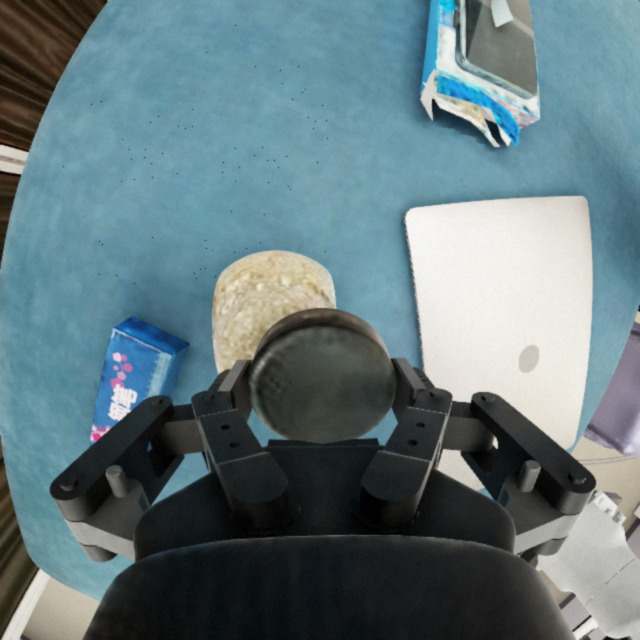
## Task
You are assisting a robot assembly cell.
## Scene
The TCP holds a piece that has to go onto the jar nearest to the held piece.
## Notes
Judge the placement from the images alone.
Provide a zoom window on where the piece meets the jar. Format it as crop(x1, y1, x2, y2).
crop(150, 210, 470, 530)
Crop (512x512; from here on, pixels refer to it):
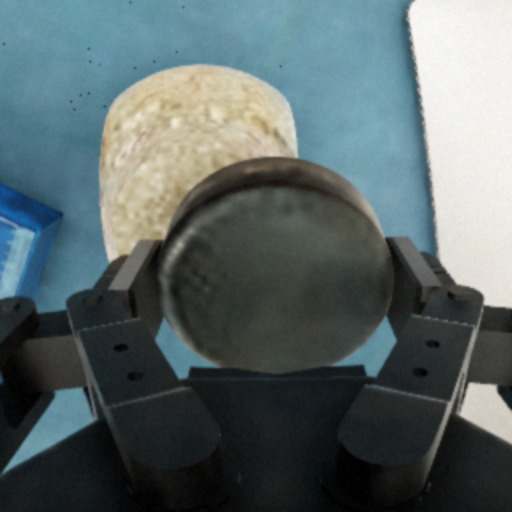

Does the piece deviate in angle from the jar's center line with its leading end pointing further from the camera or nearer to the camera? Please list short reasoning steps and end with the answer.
Leading end at [274, 258]
10 mm back along its center line: [274, 277]
If it were straight, that would be at [278, 271]
The difference has a component of 5.2 px further from the camera
At about 3.2 px/mm, that's 5.2 / 3.2 = 1.6 mm
Its back end leans asin(1.6 / 10) = 9° that way, so its leading end points nearer to the camera
So: nearer

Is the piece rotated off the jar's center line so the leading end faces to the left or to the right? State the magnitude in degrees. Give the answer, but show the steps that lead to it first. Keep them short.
Leading end at [274, 258]
10 mm back along its center line: [274, 277]
If it were straight, that would be at [278, 271]
The difference has a component of 4.2 px to the left
At about 3.53 px/mm, that's 4.2 / 3.53 = 1.2 mm
Its back end leans asin(1.2 / 10) = 7° that way, so its leading end points to the right
So: right, 7°

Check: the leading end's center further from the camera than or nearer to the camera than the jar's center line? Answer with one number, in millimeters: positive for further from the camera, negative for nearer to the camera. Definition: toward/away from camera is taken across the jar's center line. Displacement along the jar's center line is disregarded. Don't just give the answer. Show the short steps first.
Leading end at [274, 258], jar at [198, 231]
Gap along the axis ≈ 9.8 mm
Pushed straight on, it lands at [271, 246]
Its miss has a component of 22.8 px further from the camera
Scale that way ≈ 2.98 px/mm
Offset = 22.8 / 2.98 = 7.7 mm
So: 7.7

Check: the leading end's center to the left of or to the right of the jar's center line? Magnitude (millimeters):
right, 22.2 mm

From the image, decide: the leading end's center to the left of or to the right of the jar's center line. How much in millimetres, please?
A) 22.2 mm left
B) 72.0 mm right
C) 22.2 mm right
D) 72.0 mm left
C

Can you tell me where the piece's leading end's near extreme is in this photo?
[264, 156]

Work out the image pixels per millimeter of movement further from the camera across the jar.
3.0
